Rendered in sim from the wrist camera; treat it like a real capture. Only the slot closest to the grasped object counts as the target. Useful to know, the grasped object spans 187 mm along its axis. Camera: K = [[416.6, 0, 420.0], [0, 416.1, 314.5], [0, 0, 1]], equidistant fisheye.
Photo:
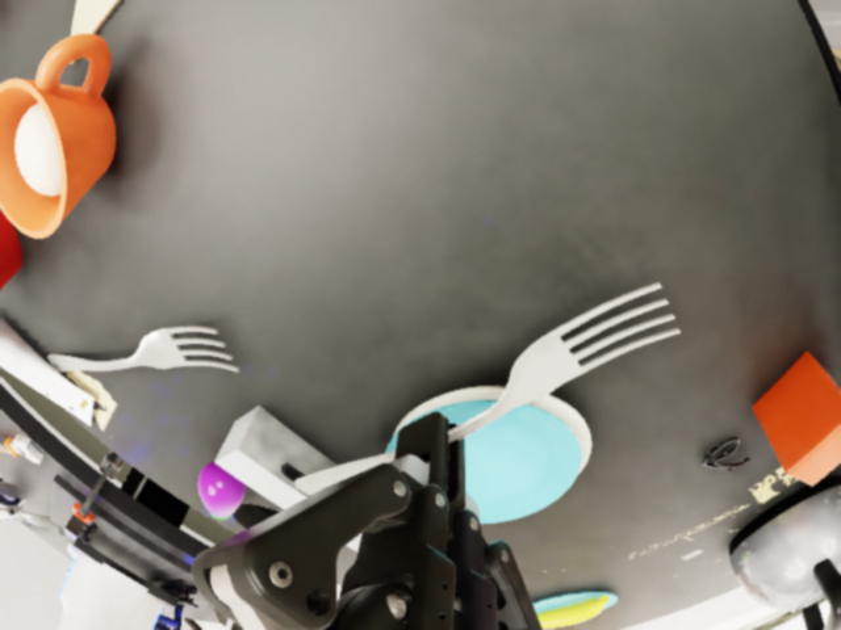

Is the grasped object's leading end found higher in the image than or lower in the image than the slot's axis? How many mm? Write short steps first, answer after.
Leading end at [301, 489], slot at [299, 478]
Gap along the axis ≈ 1.5 mm
Pushed straight in, it lands at [300, 490]
Its miss has a component of 11.2 px toward the bottom of the picture
Scale that way ≈ 1.89 px/mm
Offset = 11.2 / 1.89 = 5.9 mm
Answer: Lower, 5.9 mm
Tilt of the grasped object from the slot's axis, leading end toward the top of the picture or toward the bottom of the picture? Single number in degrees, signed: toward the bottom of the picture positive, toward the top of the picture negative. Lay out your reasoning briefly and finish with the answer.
Leading end at [301, 489]
50 mm back along its center line: [368, 463]
If it were straight, that would be at [368, 464]
The difference has a component of 0.8 px toward the top of the picture
At about 2.23 px/mm, that's 0.8 / 2.23 = 0.4 mm
Its tail end leans asin(0.4 / 50) = 0° that way
Answer: 0
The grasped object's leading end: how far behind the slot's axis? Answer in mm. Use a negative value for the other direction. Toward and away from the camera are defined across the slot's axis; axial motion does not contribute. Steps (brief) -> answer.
Leading end at [301, 489], slot at [299, 478]
Gap along the axis ≈ 1.5 mm
Pushed straight in, it lands at [300, 490]
Its miss has a component of 4.0 px toward the viewer
Scale that way ≈ 1.45 px/mm
Offset = 4.0 / 1.45 = 2.8 mm
Answer: -2.8
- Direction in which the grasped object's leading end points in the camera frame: [-0.77, 0.49, 0.42]
